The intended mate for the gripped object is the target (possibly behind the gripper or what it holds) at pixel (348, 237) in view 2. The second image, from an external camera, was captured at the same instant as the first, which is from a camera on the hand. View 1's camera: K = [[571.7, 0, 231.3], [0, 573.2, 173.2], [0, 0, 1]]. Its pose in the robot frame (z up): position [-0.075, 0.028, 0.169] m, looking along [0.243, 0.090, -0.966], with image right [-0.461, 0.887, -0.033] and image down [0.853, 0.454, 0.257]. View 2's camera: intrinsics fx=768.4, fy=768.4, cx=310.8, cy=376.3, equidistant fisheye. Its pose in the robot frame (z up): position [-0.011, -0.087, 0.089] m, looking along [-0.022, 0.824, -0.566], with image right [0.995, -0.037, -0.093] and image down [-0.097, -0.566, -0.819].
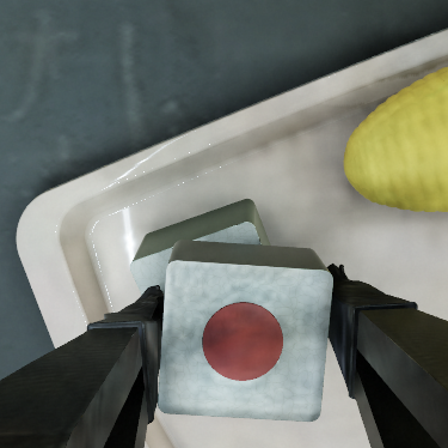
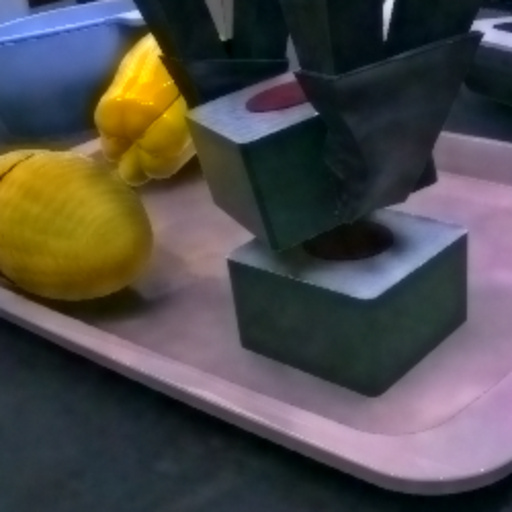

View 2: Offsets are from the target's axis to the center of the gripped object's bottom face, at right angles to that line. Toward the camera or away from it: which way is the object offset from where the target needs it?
Away

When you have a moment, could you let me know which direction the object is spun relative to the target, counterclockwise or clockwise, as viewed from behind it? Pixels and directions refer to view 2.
Clockwise

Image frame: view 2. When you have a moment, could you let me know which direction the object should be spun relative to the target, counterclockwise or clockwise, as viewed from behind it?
Counterclockwise

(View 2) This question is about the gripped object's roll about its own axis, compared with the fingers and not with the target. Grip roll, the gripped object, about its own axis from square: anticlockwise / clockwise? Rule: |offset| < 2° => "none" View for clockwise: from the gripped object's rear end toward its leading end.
Clockwise

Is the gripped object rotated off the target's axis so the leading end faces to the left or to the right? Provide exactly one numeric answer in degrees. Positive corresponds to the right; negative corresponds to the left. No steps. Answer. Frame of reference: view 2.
9

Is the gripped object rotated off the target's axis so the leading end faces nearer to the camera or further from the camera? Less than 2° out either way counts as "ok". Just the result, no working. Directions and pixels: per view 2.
ok
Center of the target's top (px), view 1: [212, 299]
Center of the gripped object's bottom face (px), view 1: [240, 309]
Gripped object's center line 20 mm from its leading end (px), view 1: [244, 339]
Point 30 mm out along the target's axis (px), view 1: [203, 361]
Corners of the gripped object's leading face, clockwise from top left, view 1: [173, 238], [317, 248], [305, 379], [165, 370]
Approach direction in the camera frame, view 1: [0.03, -0.26, 0.97]
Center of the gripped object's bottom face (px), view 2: [319, 193]
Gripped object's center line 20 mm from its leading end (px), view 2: [294, 102]
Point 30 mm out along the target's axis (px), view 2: [336, 92]
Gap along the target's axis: 0.8 cm
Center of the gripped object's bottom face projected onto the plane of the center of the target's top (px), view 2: [323, 227]
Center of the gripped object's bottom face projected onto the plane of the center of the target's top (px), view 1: [241, 296]

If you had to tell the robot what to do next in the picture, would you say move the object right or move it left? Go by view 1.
I'd say move it left.

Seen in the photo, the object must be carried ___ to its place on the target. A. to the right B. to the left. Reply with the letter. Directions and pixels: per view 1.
B
